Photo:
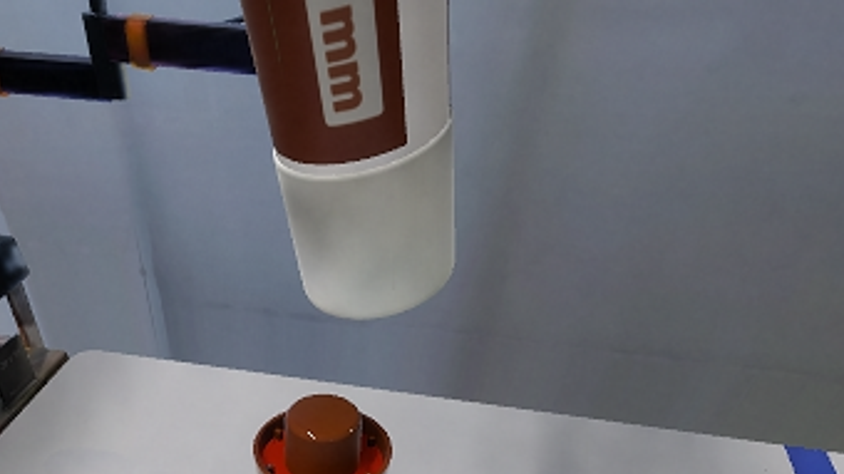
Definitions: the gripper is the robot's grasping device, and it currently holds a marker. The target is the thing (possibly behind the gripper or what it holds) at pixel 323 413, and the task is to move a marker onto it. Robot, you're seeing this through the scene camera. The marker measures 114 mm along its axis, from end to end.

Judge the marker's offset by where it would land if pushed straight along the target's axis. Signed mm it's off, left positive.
-6 mm

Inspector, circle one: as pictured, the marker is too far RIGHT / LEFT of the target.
Right

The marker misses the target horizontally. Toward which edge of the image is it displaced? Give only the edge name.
right

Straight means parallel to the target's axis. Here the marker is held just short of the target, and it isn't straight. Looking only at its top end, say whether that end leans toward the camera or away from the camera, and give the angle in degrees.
Toward the camera, 9°

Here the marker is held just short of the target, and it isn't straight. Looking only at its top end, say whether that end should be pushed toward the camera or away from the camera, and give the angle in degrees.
Away from the camera, 9°

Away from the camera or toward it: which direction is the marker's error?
Away from the camera.

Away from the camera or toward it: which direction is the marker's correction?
Toward the camera.

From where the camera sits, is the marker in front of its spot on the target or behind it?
behind

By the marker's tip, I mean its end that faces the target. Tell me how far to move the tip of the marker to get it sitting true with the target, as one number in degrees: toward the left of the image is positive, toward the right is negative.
11°

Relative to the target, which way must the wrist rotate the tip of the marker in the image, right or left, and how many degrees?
Left, 11 degrees

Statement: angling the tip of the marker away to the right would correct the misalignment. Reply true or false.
false
